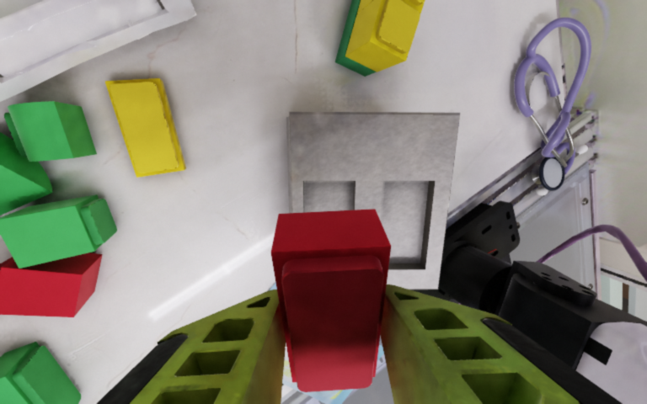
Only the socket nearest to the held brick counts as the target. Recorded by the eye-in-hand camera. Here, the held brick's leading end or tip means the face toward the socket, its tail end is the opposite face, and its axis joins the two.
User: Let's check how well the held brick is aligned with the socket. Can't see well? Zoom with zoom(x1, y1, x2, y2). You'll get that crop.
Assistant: zoom(140, 44, 500, 404)
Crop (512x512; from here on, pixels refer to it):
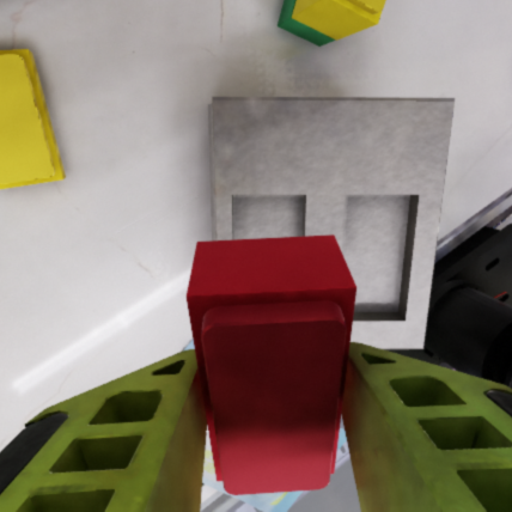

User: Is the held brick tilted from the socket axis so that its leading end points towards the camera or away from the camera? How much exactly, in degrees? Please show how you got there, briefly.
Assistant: If it were straight, the held brick would be seen about 31° from end-on
It's seen about 46° from end-on
Its tail end leans 46 - 31 = 15° away from the camera, so its leading end points towards the camera
So: towards, 15°

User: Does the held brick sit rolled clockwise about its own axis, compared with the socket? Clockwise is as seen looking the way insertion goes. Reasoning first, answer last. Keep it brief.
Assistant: Across its leading end, its midline runs from [210, 341] to [326, 335]
Matched to the socket, that would run from [209, 340] to [326, 336]
So it's rolled about 2° counterclockwise
So: no

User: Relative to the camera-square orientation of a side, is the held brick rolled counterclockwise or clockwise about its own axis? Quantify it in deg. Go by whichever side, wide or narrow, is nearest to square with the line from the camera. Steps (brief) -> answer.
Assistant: Across its leading end, its midline runs from [210, 341] to [326, 335]
Square to the camera, that would run from [210, 343] to [327, 333]
So it's rolled about 2° clockwise
So: clockwise, 2°

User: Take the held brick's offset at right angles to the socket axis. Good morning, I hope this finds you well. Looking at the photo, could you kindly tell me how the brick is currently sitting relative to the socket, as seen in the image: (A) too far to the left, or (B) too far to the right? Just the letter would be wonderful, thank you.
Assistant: A

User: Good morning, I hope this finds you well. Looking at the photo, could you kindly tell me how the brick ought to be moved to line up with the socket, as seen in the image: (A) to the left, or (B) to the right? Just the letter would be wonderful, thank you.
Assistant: B

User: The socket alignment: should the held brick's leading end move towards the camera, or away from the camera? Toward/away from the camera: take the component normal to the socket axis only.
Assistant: away

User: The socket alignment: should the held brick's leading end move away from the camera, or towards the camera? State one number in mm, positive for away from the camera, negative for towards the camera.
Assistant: 9.8

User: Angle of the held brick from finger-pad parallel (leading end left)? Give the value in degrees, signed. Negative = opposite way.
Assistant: 1
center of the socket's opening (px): [268, 261]
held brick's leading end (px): [268, 338]
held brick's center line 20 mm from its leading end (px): [274, 405]
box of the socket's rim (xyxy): [231, 194, 306, 322]
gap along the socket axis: 88.0 mm
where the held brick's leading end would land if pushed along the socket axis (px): [262, 243]
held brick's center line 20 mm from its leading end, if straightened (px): [272, 388]
